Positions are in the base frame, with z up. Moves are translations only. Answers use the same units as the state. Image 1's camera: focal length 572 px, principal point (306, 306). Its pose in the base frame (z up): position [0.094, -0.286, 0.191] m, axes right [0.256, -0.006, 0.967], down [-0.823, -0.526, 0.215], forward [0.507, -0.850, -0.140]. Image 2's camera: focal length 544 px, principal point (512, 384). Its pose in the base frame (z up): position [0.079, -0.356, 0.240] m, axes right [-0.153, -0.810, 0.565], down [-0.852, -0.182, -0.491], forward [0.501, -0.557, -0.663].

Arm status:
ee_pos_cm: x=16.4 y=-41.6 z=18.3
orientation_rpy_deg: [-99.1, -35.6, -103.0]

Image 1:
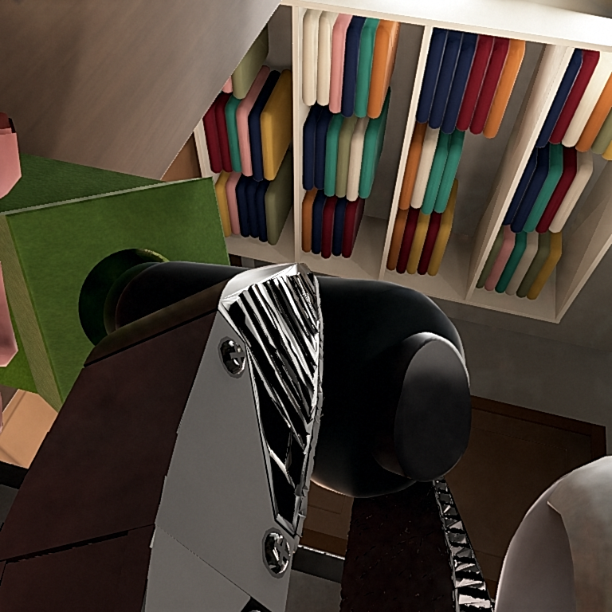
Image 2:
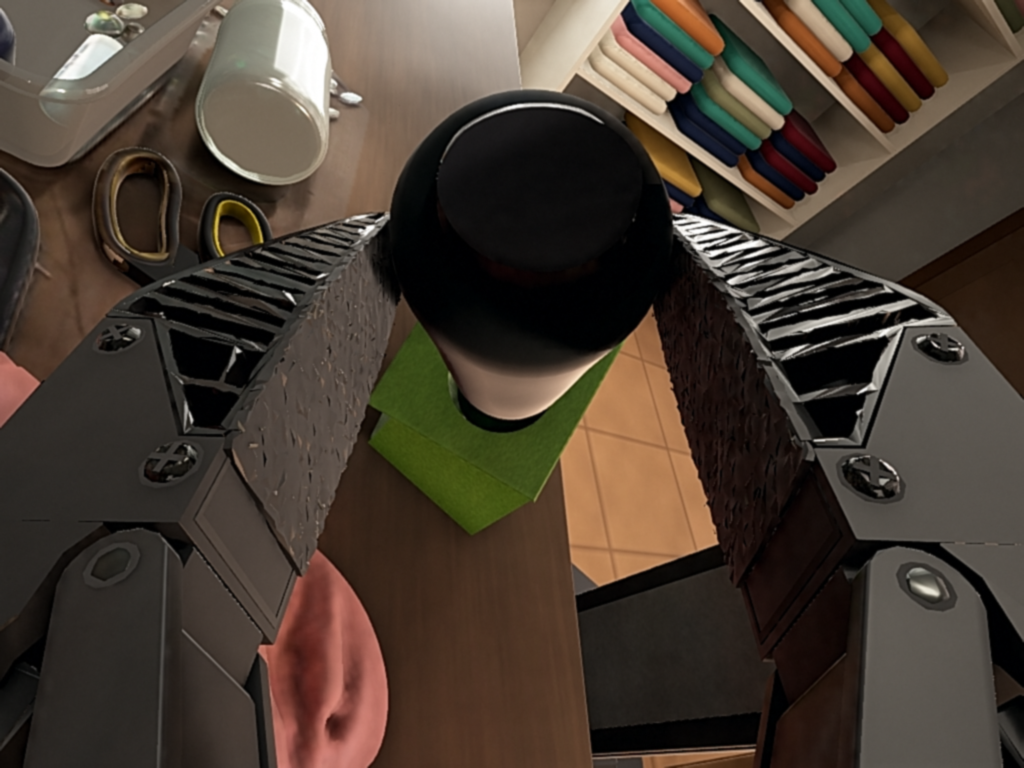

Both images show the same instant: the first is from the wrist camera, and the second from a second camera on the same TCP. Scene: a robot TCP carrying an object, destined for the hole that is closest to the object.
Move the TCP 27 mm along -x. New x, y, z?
x=13.7 y=-41.6 z=18.3

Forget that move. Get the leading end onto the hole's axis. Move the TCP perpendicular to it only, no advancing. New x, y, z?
x=16.4 y=-41.4 z=18.1
